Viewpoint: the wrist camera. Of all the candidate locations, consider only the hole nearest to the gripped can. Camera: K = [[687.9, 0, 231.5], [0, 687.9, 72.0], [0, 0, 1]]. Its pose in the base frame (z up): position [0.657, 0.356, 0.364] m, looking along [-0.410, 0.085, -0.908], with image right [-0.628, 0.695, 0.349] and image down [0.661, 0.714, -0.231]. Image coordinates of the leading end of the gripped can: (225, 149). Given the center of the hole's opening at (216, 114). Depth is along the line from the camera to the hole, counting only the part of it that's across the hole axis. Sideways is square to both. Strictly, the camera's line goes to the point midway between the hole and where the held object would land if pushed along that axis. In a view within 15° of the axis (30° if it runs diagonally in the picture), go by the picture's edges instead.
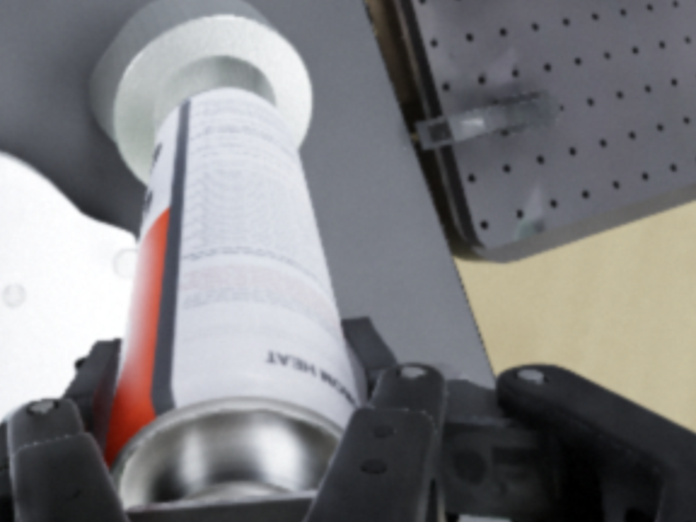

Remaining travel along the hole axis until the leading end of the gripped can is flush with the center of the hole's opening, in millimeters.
37 mm
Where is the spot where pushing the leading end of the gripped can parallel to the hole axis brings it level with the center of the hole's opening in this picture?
(205, 109)
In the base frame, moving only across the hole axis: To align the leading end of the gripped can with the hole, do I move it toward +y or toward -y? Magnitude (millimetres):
+y, 5 mm
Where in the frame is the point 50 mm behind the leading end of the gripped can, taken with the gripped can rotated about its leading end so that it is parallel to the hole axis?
(261, 222)
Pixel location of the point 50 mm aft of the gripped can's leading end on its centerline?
(228, 225)
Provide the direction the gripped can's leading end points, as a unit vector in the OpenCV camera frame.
[-0.03, -0.37, 0.93]
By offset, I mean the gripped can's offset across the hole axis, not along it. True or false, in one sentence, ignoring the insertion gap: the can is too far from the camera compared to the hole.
False, it is not too far from the camera.
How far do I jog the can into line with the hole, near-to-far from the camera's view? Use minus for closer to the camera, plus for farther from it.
+5 mm
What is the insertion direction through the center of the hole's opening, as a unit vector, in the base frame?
[-0.46, -0.34, -0.82]
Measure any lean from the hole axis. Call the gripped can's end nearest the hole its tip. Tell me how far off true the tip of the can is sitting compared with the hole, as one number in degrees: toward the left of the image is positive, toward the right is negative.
-11°
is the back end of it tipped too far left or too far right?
left
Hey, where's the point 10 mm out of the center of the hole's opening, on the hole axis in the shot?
(221, 124)
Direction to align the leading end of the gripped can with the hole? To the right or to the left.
right
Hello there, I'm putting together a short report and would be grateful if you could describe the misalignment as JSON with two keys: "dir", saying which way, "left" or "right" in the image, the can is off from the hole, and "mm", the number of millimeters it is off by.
{"dir": "left", "mm": 3}
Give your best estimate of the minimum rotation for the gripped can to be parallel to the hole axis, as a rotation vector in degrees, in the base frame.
[-5, -9, 7]
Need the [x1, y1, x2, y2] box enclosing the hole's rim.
[153, 55, 276, 170]
